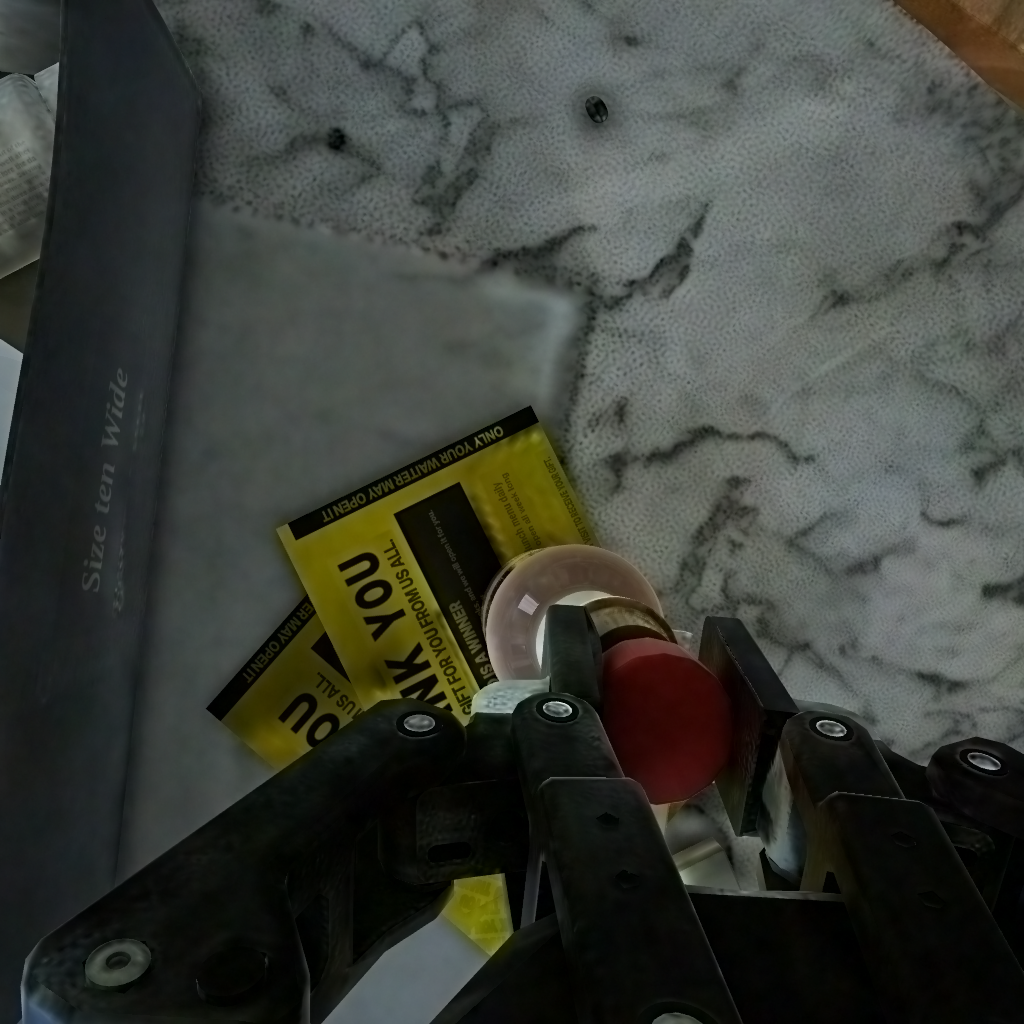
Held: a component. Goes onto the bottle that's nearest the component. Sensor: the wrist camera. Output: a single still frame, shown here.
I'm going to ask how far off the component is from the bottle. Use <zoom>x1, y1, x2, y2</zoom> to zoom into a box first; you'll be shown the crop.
<zoom>470, 560, 740, 830</zoom>
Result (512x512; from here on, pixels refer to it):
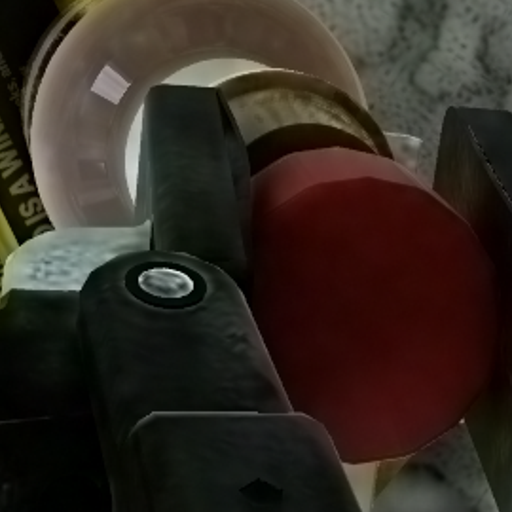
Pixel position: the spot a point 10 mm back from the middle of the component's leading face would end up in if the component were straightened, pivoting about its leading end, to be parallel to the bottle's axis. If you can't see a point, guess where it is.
[353, 294]
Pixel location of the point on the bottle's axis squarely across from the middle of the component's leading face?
[318, 226]
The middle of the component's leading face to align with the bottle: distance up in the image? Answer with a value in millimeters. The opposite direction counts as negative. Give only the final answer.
4
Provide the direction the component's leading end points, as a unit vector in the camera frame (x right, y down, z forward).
[-0.03, -0.06, 1.00]
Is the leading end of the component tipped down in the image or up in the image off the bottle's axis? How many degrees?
Up, 6°
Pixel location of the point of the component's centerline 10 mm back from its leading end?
[351, 307]
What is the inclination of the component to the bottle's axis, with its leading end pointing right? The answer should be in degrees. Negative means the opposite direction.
1
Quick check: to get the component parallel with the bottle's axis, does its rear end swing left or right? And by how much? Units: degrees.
Right, 1°
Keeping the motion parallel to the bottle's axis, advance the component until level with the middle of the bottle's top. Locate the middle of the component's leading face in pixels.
[320, 266]
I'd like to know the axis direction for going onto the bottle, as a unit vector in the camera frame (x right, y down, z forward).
[-0.05, 0.05, 1.00]
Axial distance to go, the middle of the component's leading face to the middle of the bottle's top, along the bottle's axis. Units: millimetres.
Unclear from nearly end-on: probably 0 to 10 mm. A side view would help.
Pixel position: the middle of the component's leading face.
[330, 275]
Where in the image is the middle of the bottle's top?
[307, 219]
